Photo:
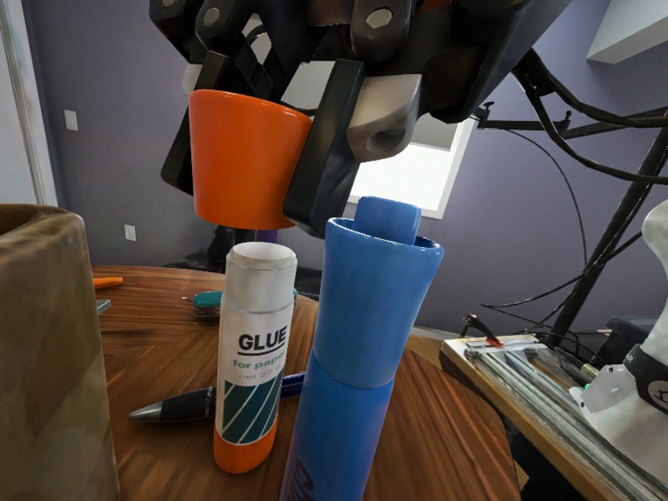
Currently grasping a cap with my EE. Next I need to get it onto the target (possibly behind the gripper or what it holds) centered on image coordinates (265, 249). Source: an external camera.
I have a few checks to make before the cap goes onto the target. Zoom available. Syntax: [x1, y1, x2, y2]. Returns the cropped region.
[130, 50, 410, 330]
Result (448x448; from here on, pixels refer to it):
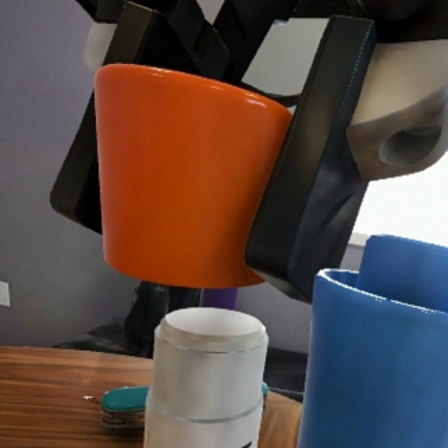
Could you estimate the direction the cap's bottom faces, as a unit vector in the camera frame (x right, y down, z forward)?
[-0.16, 0.91, 0.37]
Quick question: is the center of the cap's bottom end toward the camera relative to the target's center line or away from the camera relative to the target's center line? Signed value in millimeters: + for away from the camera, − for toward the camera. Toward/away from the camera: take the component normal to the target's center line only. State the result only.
-14.1
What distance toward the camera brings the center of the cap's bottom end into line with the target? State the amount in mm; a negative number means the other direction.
-14.1
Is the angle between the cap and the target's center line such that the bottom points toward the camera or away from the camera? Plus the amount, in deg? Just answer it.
6 degrees away
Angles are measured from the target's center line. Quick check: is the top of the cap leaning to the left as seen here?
Yes.
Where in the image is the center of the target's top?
[216, 319]
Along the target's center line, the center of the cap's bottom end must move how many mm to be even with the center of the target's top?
14.5 mm
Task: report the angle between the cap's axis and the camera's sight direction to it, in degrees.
75
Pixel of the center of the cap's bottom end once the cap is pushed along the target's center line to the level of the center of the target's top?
[191, 340]
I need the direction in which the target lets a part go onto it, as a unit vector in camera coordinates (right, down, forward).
[-0.17, 0.95, 0.26]
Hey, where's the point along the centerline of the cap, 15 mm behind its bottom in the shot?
[199, 170]
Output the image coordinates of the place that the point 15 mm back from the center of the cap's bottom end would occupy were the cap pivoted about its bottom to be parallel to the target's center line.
[204, 171]
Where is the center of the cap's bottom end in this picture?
[197, 262]
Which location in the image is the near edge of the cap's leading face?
[192, 288]
